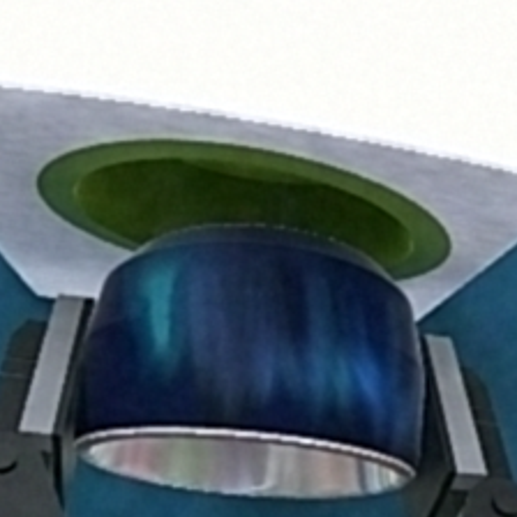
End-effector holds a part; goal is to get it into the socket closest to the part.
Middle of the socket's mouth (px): (241, 227)
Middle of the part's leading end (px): (259, 279)
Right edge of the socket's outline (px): (409, 256)
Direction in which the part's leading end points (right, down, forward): [0.08, -0.95, 0.29]
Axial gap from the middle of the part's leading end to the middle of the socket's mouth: 9 mm
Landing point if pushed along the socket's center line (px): (266, 236)
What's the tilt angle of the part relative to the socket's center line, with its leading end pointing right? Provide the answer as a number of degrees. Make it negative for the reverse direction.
-4
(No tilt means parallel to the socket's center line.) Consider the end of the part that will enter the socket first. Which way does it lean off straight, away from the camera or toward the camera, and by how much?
Away from the camera, 8°
